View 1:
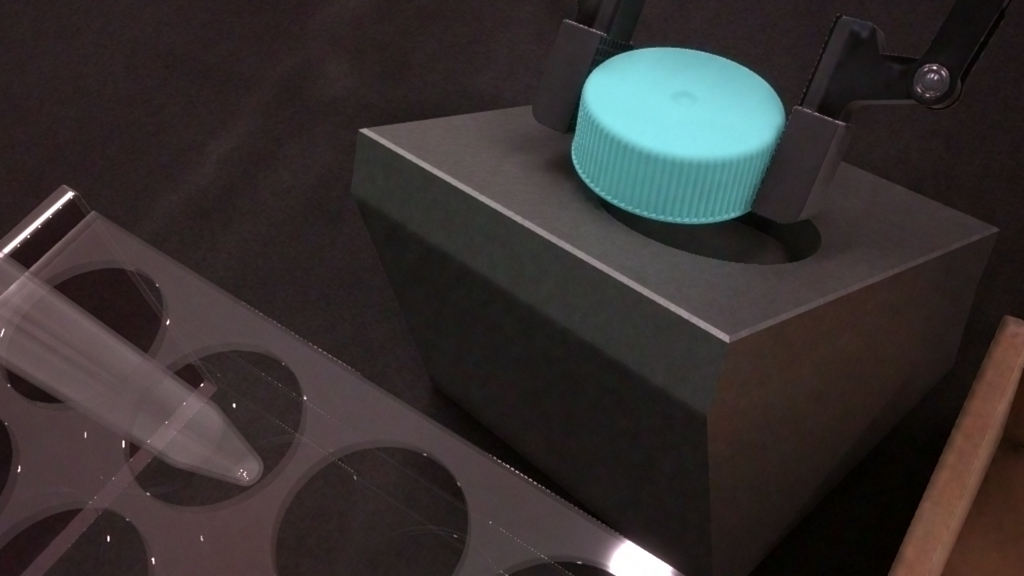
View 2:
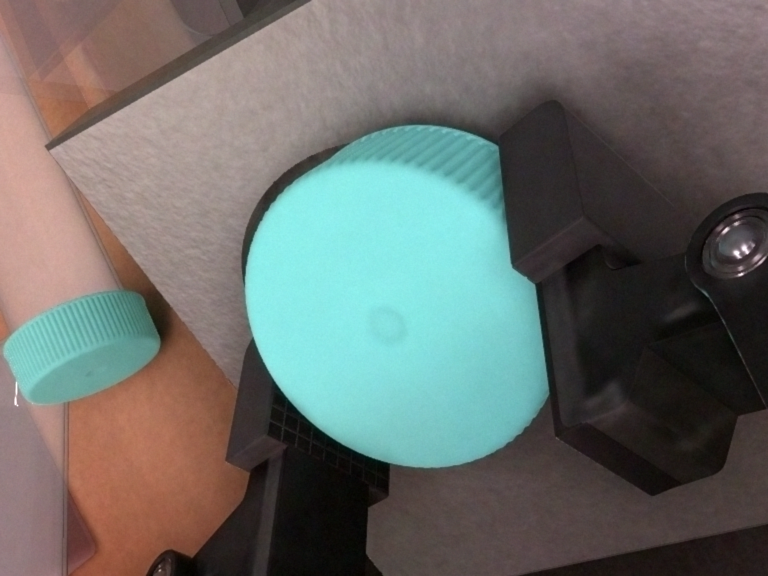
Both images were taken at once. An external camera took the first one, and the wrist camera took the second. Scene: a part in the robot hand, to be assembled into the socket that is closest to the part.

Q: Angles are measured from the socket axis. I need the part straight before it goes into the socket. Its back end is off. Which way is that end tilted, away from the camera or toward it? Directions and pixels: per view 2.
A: Toward the camera.
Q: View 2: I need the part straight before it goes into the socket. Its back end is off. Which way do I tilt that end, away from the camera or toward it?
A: Away from the camera.
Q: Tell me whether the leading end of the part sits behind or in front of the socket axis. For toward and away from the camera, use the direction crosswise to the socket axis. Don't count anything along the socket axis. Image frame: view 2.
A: In front
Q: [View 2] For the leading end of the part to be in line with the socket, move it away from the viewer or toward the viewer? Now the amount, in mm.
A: Away, 7.4 mm
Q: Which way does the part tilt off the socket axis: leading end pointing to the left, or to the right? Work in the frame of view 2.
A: Right
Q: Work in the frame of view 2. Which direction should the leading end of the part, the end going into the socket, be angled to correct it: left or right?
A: left
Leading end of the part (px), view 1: (672, 160)
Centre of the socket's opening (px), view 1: (707, 211)
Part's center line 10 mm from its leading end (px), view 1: (682, 112)
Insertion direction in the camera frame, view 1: [-0.17, 0.88, 0.45]
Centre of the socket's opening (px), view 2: (396, 289)
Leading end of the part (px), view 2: (430, 280)
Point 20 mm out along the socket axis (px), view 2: (366, 394)
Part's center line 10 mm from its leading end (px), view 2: (396, 315)
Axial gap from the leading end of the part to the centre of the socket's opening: 7.0 mm
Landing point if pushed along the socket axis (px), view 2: (438, 247)
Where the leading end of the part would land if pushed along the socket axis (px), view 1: (662, 197)
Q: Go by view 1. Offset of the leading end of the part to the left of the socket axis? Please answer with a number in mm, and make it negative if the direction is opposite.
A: 8.1
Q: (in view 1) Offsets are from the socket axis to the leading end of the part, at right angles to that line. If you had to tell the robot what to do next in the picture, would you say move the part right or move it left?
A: I'd say move it right.
